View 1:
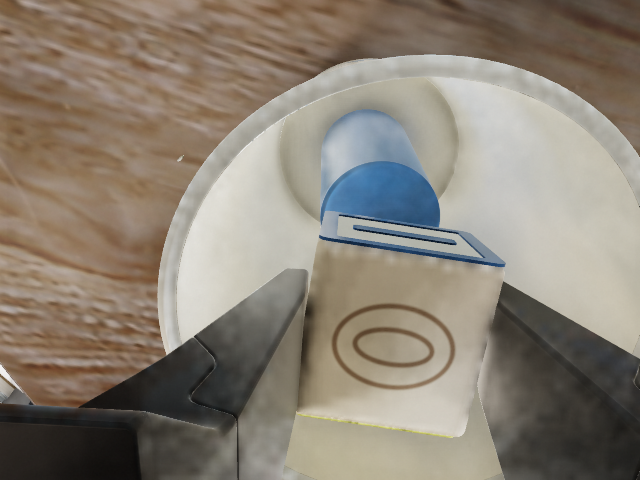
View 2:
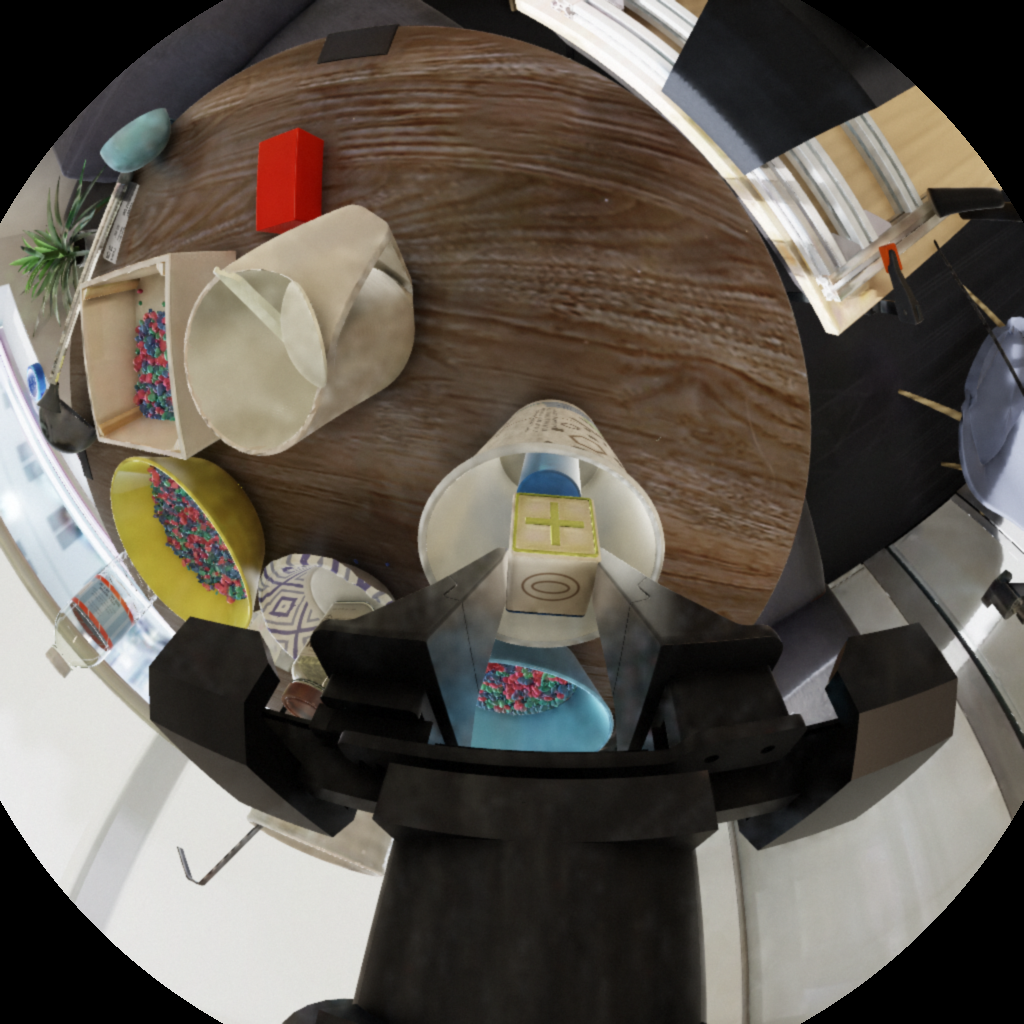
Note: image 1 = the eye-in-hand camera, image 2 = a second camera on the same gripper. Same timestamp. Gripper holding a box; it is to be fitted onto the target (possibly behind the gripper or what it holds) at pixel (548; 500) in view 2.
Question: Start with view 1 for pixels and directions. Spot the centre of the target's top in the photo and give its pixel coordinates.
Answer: (380, 221)

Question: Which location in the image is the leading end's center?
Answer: (382, 292)

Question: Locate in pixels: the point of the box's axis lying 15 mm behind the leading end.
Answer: (389, 320)

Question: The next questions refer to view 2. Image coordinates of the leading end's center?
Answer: (549, 525)

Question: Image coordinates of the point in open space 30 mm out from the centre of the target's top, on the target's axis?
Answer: (545, 537)

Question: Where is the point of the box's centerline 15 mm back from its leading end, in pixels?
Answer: (549, 553)

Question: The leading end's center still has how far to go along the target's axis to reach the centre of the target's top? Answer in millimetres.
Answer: 28 mm

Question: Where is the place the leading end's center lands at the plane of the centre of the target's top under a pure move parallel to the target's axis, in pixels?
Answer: (552, 491)

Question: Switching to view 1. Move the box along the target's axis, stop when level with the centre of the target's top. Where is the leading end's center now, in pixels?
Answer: (372, 237)

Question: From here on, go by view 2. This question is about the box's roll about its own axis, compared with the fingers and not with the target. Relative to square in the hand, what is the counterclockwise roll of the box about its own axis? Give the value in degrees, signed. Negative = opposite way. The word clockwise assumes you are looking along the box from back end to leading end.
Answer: -7

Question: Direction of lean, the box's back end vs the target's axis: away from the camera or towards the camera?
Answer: away

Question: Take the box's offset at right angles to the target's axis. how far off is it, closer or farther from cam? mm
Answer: closer, 5 mm

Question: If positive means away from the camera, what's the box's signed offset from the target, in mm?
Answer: -5 mm

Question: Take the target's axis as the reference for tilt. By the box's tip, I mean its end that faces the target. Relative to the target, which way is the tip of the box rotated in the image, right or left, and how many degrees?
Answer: Left, 2 degrees
